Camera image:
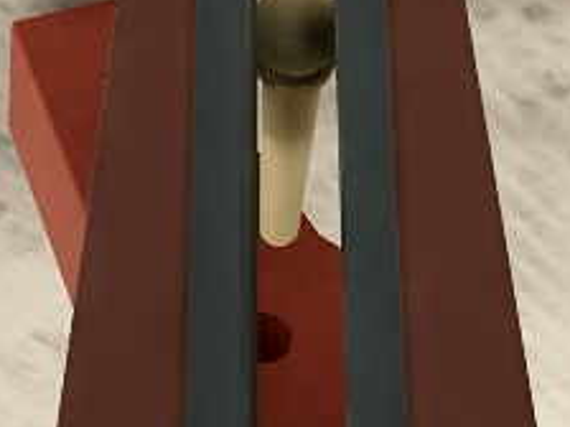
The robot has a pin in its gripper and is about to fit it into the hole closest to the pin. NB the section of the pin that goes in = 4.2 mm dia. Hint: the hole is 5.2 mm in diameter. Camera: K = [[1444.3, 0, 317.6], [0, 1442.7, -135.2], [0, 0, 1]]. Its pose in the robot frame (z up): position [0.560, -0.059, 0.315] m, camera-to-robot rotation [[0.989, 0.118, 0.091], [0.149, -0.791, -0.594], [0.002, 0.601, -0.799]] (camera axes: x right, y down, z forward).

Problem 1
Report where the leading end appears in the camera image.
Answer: (278, 235)
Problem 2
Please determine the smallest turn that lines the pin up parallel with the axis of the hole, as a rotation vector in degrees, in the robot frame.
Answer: [-4, 0, -5]
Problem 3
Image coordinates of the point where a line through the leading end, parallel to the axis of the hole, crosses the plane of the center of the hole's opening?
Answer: (267, 284)
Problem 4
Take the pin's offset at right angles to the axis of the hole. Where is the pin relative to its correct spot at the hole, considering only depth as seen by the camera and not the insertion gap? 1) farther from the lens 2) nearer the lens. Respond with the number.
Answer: 1
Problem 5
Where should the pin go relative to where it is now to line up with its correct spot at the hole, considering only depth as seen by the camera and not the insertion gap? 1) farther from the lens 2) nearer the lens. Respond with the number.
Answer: 2
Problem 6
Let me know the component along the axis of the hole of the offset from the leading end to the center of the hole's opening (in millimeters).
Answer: 7
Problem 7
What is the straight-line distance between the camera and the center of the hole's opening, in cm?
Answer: 13.4 cm
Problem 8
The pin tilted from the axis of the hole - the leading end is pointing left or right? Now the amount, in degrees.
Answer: 4.0° right
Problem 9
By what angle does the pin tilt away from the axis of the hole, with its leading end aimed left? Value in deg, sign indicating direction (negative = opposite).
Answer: -4.0
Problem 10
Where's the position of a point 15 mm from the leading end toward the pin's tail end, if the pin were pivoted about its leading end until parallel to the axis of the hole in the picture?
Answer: (302, 118)
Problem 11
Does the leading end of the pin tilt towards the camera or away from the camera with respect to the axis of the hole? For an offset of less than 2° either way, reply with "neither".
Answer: Away
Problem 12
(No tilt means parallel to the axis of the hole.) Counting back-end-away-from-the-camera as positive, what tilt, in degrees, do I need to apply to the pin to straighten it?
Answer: 4.4 degrees
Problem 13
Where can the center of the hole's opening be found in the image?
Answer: (263, 337)
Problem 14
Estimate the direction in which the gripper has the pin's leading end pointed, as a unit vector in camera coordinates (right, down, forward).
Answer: [-0.07, 0.76, 0.65]
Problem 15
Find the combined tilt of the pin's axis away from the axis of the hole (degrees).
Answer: 6.0
